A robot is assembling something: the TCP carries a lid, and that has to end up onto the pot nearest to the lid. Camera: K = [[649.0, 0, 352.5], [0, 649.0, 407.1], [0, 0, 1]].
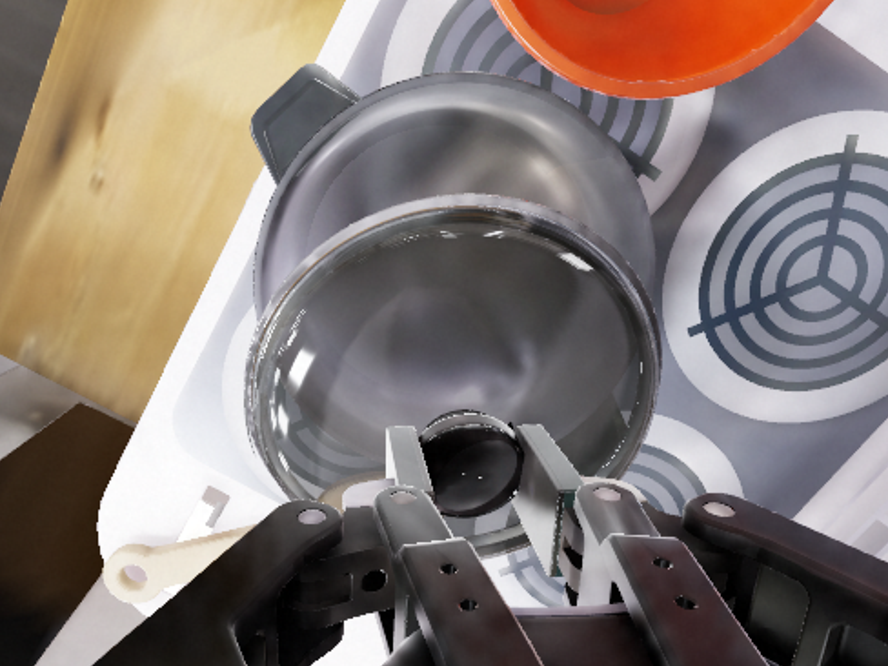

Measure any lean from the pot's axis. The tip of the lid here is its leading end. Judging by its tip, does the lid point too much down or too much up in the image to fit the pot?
up

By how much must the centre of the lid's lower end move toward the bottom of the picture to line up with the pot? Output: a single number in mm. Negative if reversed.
-29.7

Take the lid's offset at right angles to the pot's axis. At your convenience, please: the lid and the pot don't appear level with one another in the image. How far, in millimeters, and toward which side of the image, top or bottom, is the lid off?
Toward the bottom, 29.7 mm

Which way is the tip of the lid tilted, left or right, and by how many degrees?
Left, 3 degrees

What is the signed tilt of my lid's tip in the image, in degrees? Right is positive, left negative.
-3°
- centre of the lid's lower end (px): x=449, y=400
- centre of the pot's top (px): x=445, y=291
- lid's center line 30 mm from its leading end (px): x=465, y=461
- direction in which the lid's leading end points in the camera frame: [-0.01, -0.54, 0.84]
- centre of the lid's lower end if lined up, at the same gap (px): x=449, y=300
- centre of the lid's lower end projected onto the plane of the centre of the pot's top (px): x=444, y=384
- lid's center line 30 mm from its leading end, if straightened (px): x=460, y=438
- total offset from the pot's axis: 29.8 mm
